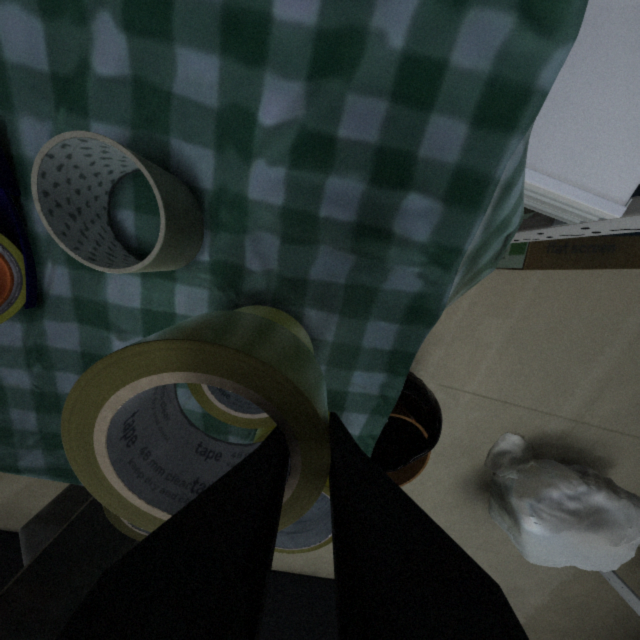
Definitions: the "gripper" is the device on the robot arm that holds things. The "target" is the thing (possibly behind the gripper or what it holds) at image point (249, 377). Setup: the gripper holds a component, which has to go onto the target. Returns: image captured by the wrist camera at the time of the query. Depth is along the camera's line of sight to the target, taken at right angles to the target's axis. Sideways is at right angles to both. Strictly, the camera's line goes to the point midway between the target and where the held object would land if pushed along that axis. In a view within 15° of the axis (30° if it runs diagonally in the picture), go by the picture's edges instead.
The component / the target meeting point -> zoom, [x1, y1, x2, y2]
[50, 250, 370, 570]
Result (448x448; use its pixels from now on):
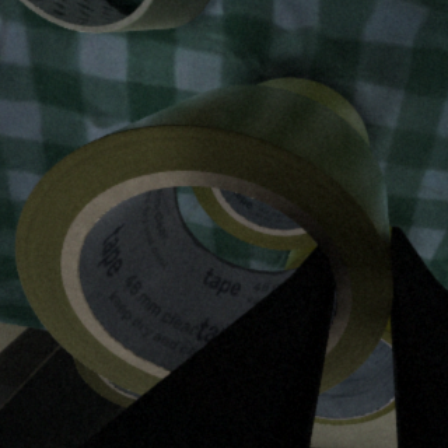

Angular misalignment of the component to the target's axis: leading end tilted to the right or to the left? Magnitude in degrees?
0°

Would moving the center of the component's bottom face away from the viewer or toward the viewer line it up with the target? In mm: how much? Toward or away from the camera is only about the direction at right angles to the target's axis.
Away, 19 mm

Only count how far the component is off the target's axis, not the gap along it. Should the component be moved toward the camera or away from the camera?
away from the camera

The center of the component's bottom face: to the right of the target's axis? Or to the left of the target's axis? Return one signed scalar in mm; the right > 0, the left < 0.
0
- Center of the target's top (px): (278, 178)
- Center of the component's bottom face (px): (264, 203)
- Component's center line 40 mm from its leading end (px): (216, 285)
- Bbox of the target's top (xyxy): [187, 91, 368, 251]
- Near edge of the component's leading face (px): (323, 103)
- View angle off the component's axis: 41°
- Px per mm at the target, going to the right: 1.6
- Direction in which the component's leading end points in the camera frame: [-0.01, -0.28, 0.96]
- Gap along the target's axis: 45 mm
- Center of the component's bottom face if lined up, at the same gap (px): (246, 232)
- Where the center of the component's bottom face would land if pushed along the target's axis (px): (293, 155)
